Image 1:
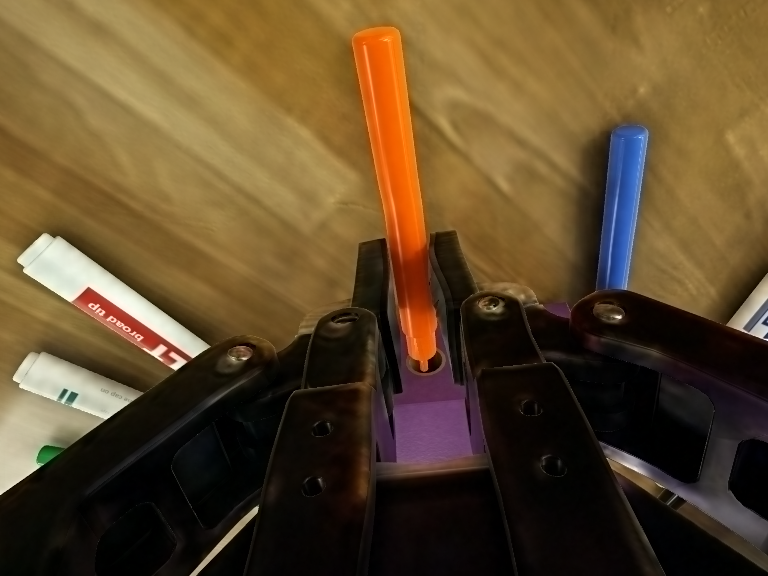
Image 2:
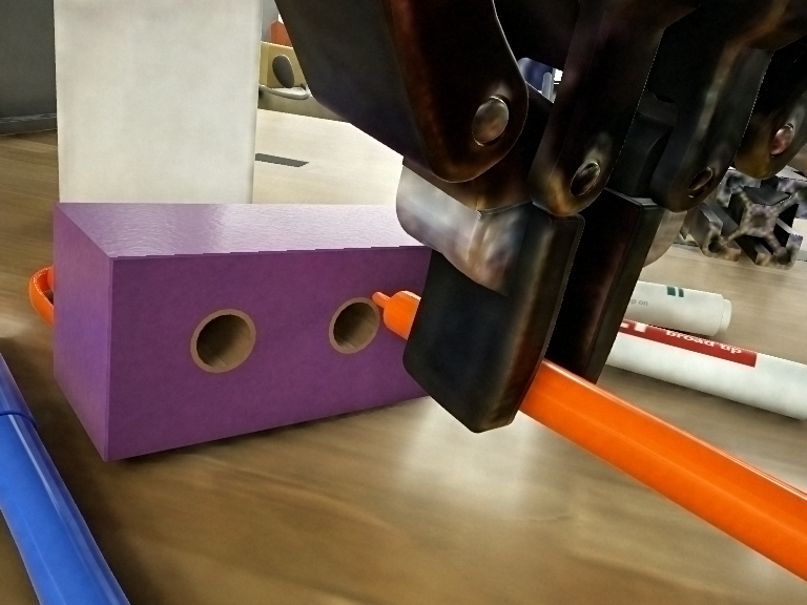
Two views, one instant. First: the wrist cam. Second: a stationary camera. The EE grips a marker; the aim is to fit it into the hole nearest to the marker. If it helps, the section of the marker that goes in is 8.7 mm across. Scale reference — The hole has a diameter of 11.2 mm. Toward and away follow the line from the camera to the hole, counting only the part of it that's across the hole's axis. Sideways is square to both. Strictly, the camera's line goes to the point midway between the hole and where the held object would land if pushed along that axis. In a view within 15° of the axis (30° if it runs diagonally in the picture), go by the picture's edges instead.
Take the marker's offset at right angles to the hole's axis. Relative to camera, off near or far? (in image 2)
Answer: Near
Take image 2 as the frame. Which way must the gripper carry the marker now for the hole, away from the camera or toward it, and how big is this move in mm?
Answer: Away from the camera, 4.2 mm.
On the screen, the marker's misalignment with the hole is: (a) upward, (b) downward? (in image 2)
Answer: (a) upward
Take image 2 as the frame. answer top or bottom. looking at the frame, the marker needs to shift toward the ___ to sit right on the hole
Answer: bottom
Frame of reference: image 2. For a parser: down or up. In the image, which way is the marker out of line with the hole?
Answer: up
